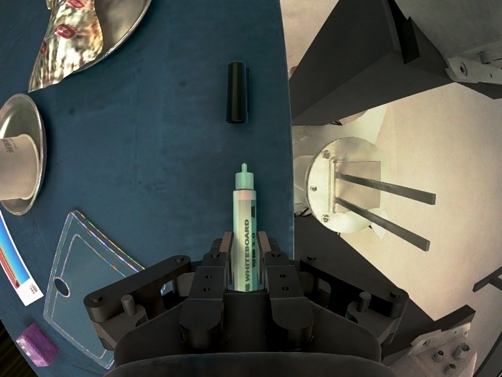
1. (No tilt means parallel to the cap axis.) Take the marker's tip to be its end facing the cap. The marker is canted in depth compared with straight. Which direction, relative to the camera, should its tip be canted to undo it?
Toward the camera

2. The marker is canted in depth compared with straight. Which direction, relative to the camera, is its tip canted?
Away from the camera

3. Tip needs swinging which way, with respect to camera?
Toward the camera.

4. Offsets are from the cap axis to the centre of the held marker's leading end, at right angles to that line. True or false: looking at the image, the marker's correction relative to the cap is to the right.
False

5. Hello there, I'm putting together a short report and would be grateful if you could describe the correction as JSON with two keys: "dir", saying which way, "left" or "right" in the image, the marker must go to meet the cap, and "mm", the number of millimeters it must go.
{"dir": "left", "mm": 5.3}
